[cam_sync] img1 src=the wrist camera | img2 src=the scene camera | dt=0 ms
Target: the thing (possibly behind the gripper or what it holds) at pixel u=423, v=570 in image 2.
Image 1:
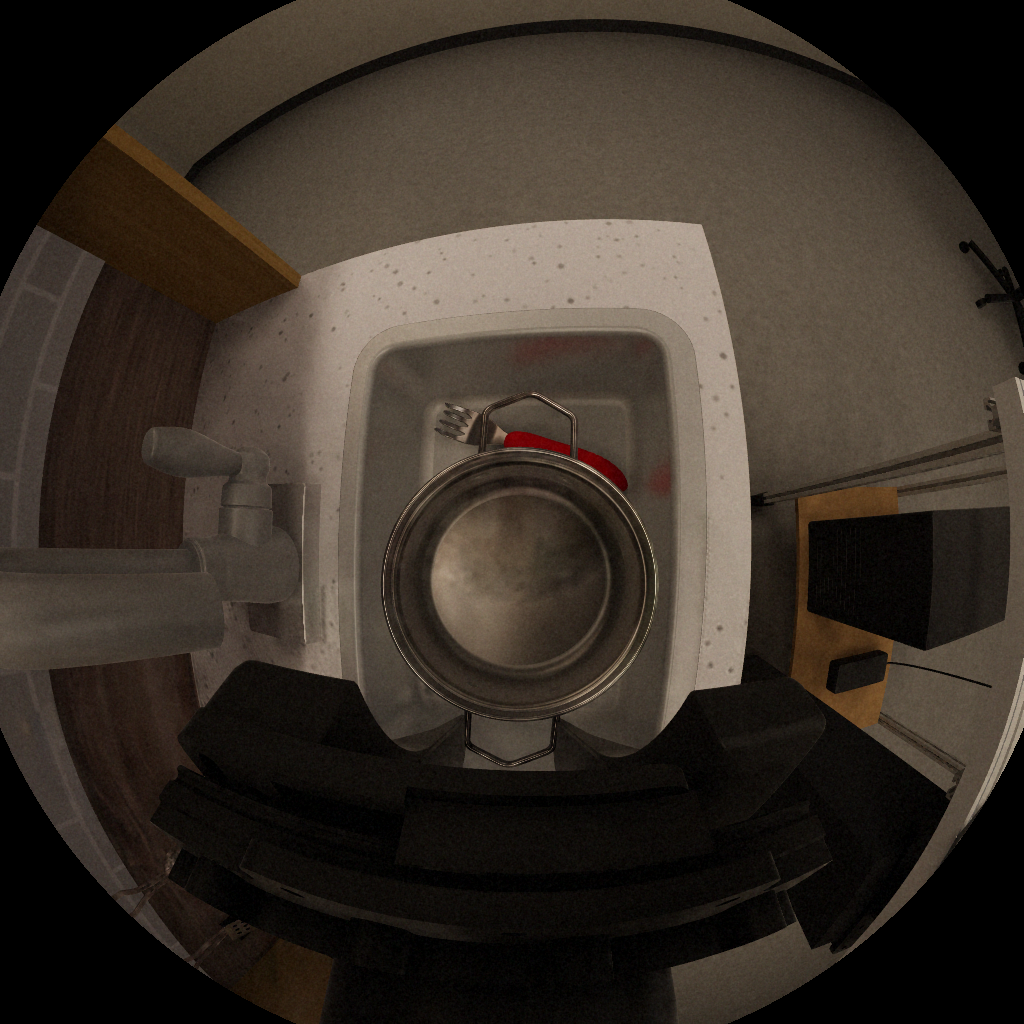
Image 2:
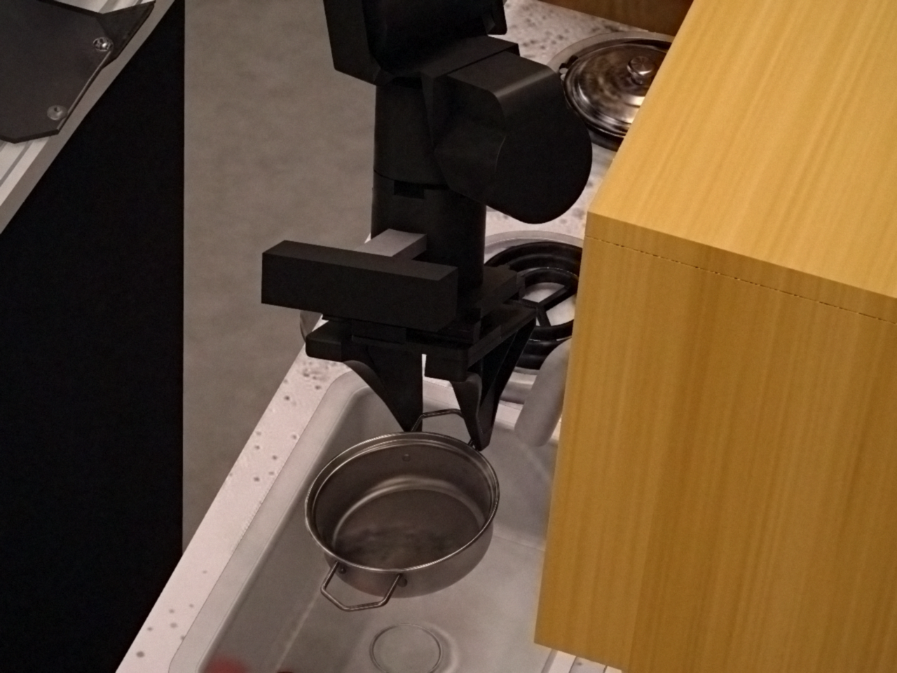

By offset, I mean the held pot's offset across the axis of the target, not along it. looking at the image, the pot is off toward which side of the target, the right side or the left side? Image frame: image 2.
the left side

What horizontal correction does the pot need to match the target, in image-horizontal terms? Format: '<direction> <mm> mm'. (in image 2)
right 8.6 mm

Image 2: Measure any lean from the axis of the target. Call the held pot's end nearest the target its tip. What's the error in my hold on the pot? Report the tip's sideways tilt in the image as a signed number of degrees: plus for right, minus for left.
10°

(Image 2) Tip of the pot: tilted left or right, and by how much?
Right by 10°

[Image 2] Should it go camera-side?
Yes.

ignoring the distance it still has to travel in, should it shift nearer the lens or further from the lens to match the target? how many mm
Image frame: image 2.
nearer the lens, 7.5 mm
